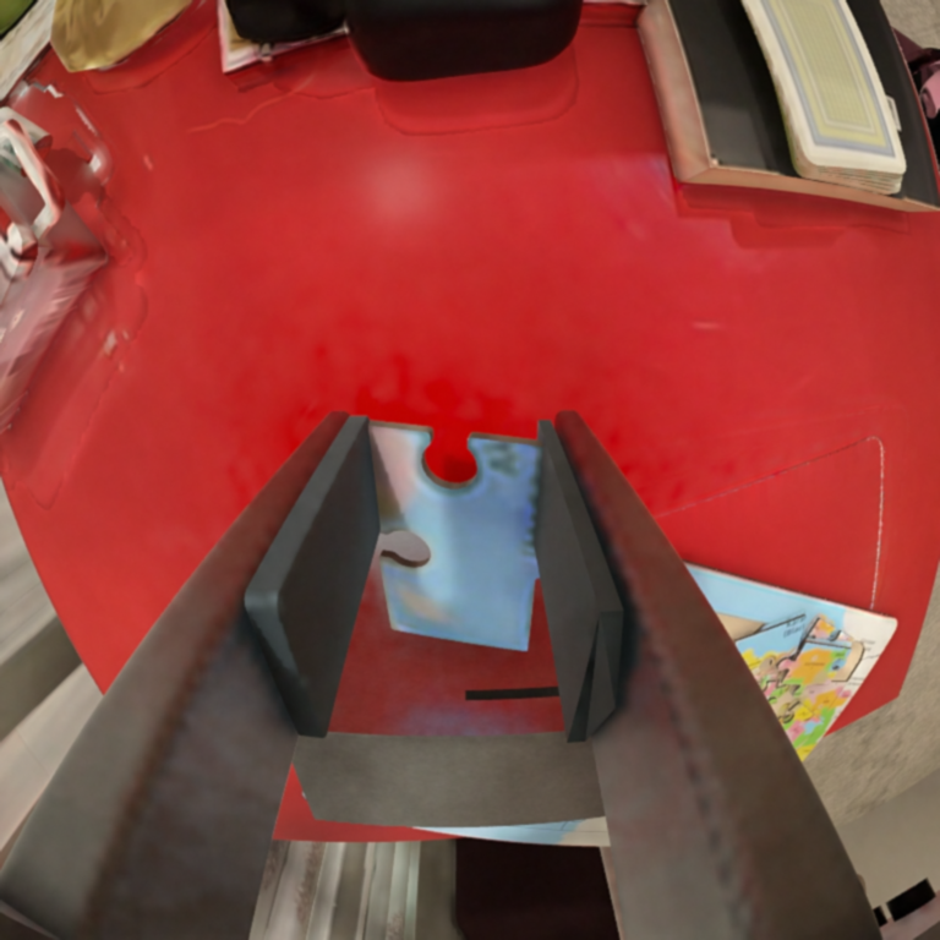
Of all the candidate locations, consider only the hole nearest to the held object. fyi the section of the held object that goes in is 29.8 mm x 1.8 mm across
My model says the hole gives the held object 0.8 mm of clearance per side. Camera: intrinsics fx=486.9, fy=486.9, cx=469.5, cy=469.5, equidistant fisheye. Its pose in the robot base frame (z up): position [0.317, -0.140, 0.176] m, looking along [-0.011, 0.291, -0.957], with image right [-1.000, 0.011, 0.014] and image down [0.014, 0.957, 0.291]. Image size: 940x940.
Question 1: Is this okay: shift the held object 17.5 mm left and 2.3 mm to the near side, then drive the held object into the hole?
No. That move goes the wrong way. Tilt the held object's rear end 2° left and 17° to the far side, pivoting on its leading end. Twist it 14° counterclockwise, as seen from its rear end. Move the held object 17.5 mm right and 2.3 mm to the near side. Then guide it straight in.
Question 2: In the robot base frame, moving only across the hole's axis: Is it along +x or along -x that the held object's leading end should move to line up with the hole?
-x
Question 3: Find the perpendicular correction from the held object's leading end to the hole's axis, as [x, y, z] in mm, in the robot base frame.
[-17.3, 0.0, 3.7]
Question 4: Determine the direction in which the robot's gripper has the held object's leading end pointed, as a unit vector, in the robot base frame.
[0.02, 0.96, -0.29]
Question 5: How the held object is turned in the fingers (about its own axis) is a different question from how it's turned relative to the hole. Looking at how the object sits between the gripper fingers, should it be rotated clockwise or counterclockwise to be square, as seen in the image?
Counterclockwise
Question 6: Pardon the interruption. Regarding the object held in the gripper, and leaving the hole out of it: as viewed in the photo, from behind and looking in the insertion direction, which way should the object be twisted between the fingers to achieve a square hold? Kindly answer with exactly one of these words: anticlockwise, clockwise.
anticlockwise
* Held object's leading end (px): (457, 639)
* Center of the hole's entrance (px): (536, 692)
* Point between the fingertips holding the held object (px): (453, 475)
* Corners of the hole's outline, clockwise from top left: (465, 690), (602, 682), (605, 692), (465, 700)
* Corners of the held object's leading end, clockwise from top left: (394, 623), (525, 648), (523, 655), (391, 629)
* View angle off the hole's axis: 47°
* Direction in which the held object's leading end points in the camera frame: [-0.01, 0.83, 0.55]
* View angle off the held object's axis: 36°
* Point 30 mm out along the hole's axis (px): (544, 578)
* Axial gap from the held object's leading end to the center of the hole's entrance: 13.2 mm
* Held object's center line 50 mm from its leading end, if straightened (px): (451, 403)
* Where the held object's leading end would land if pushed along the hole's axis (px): (458, 684)
